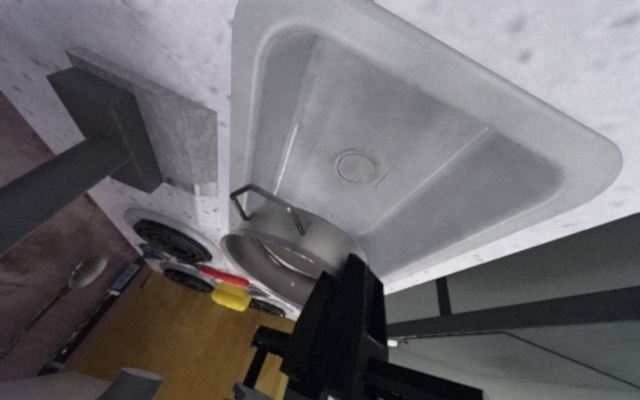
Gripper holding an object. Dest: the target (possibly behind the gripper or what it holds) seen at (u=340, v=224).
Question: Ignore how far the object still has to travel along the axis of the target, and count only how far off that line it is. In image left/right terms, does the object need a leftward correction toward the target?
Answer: No

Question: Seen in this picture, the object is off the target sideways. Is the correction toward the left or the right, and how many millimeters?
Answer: Toward the right, 21.0 mm

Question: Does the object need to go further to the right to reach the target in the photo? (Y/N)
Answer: Y

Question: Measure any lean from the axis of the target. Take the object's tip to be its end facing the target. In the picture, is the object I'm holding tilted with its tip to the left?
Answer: No

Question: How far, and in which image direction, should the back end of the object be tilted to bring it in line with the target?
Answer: 9° to the right
